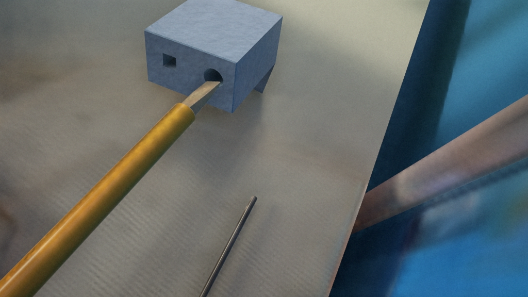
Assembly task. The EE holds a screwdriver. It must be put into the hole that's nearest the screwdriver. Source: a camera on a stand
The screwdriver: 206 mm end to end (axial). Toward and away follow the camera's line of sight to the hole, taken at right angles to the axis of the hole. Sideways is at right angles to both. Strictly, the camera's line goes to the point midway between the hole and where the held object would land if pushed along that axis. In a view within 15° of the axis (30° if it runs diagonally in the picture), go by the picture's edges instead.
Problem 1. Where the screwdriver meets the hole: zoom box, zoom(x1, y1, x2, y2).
zoom(160, 40, 260, 140)
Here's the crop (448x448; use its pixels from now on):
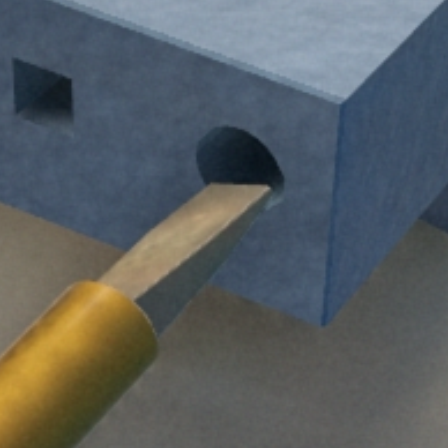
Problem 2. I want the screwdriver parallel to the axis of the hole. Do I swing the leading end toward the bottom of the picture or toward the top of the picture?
down
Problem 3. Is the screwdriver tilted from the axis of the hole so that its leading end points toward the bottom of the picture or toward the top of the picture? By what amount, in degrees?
up, 3 deg
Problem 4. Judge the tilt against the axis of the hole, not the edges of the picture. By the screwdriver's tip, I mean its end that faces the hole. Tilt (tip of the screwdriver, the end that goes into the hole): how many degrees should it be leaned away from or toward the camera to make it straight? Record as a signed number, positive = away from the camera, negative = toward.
9°
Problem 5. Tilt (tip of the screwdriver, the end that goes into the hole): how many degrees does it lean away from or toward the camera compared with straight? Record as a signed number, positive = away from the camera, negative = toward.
-9°
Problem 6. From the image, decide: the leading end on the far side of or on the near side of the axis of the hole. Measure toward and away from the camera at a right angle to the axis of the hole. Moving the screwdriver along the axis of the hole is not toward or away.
near side
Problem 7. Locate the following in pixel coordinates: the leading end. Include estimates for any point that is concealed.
(241, 188)
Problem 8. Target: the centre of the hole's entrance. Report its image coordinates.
(240, 171)
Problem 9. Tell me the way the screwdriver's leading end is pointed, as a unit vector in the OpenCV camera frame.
[0.46, -0.68, 0.56]
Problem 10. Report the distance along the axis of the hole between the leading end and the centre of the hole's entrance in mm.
4.9 mm
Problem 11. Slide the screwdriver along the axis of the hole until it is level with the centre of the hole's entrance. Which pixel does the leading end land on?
(274, 155)
